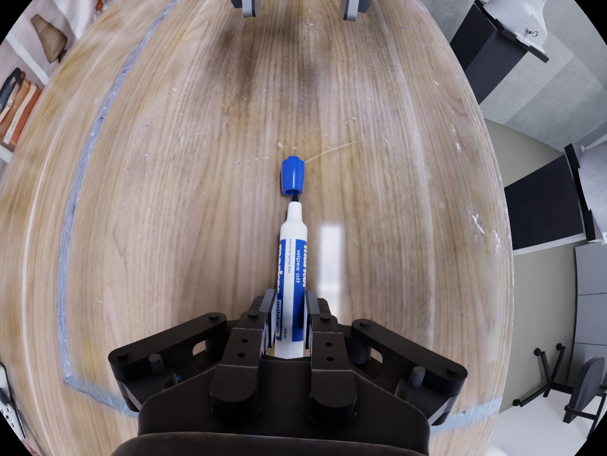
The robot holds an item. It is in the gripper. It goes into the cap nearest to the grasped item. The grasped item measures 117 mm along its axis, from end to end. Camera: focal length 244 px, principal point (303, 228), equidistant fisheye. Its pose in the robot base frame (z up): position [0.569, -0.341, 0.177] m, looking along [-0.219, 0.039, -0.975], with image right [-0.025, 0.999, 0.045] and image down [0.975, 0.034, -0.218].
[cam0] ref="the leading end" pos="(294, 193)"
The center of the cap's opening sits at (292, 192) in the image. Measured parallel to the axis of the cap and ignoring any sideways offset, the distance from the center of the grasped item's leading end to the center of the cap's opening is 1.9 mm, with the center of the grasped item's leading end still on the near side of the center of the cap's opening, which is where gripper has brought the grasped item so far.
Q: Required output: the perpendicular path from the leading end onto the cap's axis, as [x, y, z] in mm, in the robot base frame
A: [0.0, -1.8, -3.5]

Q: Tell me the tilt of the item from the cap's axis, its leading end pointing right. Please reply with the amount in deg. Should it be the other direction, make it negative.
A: +1

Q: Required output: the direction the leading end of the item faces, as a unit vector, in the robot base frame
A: [-1.00, 0.01, -0.07]

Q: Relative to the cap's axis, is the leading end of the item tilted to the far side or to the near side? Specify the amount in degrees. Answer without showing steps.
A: 4° to the far side

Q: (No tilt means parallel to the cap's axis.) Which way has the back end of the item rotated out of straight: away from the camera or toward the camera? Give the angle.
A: Toward the camera, 4°

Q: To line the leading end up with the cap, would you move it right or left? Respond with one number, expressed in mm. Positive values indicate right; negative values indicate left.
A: -1.8

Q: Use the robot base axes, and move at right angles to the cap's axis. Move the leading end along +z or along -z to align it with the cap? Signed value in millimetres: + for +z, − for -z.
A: -3.5

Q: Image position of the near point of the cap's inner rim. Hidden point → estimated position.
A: (292, 189)

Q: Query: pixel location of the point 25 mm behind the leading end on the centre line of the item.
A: (293, 226)

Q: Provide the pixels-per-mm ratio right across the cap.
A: 1.4

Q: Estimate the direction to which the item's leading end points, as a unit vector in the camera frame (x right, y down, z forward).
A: [0.03, -0.96, 0.29]

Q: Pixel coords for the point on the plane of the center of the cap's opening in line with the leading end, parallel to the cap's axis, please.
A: (294, 190)

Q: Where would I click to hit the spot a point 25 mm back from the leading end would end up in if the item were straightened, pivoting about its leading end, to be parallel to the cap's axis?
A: (294, 227)

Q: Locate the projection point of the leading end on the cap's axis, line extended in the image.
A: (292, 194)

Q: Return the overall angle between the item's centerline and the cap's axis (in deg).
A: 5
